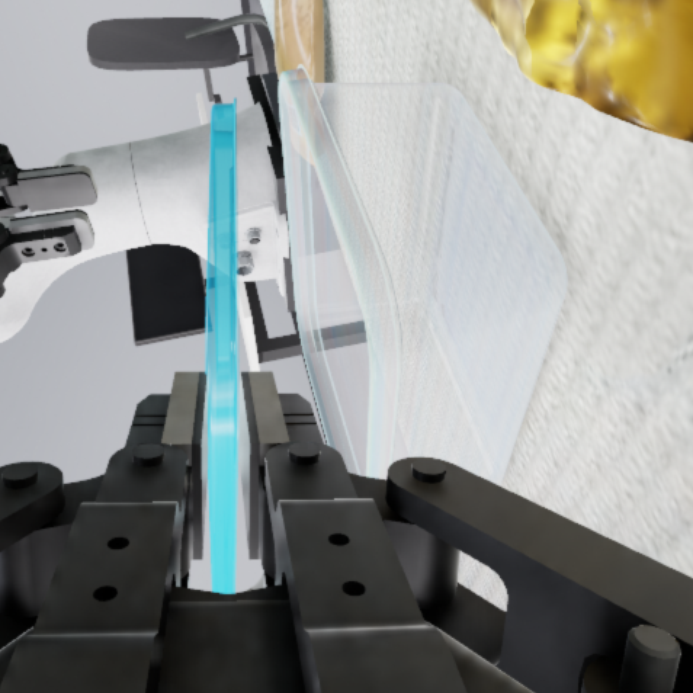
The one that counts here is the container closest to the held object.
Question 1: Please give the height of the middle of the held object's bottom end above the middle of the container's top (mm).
30.6
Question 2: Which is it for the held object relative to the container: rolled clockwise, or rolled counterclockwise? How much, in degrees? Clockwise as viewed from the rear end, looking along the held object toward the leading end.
2° counterclockwise
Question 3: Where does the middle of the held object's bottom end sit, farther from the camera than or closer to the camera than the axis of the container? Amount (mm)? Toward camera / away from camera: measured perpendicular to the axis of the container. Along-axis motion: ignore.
Hard to tell from this view: somewhere between 23.0 mm closer and 6.0 mm closer. A closer look or another angle would help.
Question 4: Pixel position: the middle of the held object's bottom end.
[235, 374]
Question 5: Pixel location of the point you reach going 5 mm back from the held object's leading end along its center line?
[218, 374]
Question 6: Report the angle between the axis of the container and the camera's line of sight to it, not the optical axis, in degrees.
83
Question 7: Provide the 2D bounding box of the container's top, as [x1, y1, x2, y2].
[279, 74, 372, 551]
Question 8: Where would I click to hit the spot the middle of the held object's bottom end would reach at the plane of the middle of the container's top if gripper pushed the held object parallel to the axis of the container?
[331, 355]
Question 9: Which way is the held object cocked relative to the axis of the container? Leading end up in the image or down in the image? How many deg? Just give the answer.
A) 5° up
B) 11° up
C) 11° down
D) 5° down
C
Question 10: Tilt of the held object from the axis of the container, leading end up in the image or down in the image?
Down
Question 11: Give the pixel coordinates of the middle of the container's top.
[321, 329]
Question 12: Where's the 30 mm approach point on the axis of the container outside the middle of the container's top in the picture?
[231, 346]
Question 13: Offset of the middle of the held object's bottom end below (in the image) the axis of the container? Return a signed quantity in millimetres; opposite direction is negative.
8.7
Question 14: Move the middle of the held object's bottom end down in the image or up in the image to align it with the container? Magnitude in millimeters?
8.7 mm up
